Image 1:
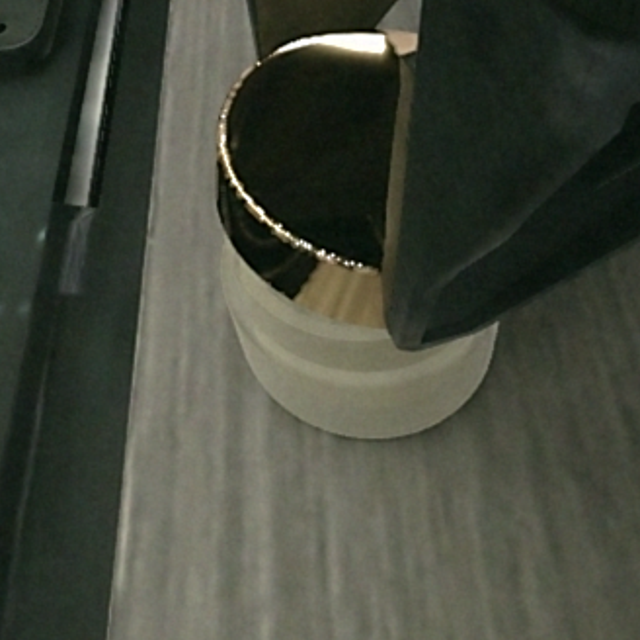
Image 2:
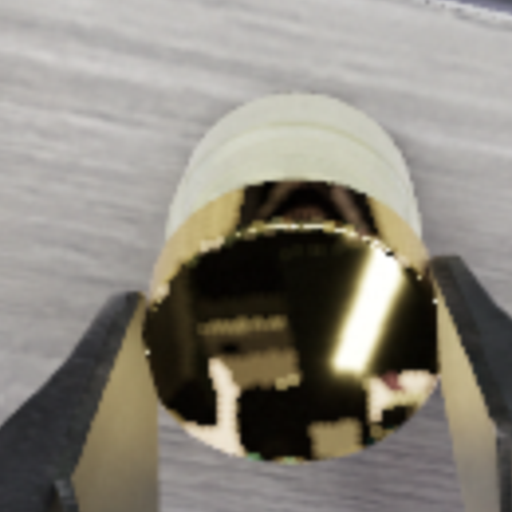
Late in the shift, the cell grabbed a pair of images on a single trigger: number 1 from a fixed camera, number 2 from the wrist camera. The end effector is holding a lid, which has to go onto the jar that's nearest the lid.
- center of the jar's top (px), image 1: x=352, y=220
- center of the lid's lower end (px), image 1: x=370, y=193
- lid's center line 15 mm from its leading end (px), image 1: x=385, y=136
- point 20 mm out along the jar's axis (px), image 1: x=347, y=155
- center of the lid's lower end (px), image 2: x=294, y=302
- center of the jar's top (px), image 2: x=292, y=272
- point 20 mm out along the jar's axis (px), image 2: x=289, y=315
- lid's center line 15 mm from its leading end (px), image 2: x=295, y=351
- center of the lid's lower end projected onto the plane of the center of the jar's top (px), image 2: x=295, y=288
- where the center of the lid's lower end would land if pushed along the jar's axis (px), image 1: x=370, y=213

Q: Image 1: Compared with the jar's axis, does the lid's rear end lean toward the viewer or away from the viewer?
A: away

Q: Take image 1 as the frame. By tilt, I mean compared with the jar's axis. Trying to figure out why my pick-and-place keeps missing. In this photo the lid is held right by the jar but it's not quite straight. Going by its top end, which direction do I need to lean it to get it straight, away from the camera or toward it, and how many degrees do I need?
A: Toward the camera, 5°

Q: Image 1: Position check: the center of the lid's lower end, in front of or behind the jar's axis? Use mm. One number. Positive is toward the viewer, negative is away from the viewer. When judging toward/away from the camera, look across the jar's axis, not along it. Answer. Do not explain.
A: -1.5

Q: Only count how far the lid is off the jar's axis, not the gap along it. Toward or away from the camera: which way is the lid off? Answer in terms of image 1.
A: Away from the camera

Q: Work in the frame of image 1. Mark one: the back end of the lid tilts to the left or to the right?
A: right

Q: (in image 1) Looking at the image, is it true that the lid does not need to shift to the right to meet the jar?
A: Yes

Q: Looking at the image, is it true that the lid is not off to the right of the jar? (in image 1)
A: No

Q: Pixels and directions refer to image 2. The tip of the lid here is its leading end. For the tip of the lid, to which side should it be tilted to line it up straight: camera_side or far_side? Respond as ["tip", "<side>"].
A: ["tip", "far_side"]

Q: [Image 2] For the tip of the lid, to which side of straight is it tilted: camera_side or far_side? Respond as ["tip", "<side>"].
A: ["tip", "camera_side"]
